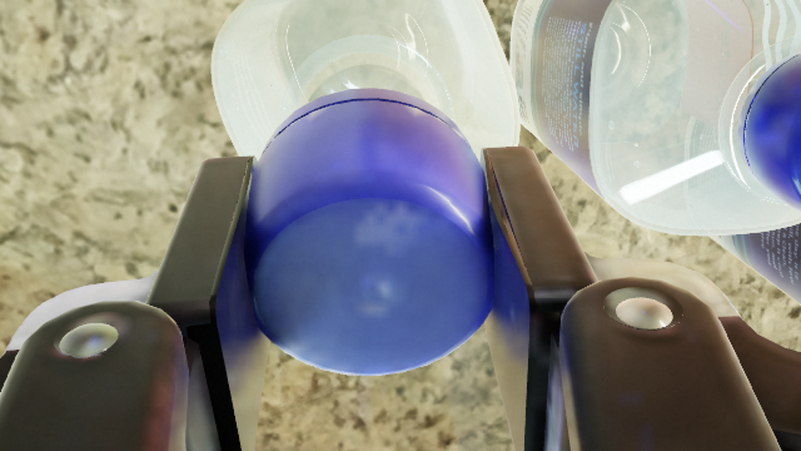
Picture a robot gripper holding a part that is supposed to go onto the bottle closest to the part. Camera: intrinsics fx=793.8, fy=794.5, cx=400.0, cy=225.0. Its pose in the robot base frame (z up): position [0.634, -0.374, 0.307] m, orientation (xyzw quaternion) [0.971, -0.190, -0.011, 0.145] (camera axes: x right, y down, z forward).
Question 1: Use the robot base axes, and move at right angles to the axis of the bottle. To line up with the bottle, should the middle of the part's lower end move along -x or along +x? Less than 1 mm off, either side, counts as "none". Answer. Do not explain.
none

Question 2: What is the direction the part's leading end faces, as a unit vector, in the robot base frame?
[0.11, 0.33, -0.94]

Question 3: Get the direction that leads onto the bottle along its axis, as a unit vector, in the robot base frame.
[0.00, 0.00, -1.00]

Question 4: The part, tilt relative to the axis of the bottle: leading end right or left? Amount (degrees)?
1° left

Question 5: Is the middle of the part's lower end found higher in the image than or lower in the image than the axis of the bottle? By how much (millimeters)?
0.5 mm higher

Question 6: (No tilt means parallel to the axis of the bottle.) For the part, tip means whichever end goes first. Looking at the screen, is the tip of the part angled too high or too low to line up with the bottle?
Too high

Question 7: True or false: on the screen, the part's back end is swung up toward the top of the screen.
False

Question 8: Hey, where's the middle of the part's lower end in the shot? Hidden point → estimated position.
x=368, y=182

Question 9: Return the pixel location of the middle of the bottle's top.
x=367, y=143

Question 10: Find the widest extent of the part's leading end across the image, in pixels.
218

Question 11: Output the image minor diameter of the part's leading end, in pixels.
182

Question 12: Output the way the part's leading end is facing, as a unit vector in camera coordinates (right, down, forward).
[-0.05, -0.60, 0.80]

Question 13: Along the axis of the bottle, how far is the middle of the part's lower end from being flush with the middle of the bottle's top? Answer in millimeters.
Unclear from nearly end-on: probably 18 to 32 mm. A side view would help.

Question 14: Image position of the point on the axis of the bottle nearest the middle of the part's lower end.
x=365, y=186
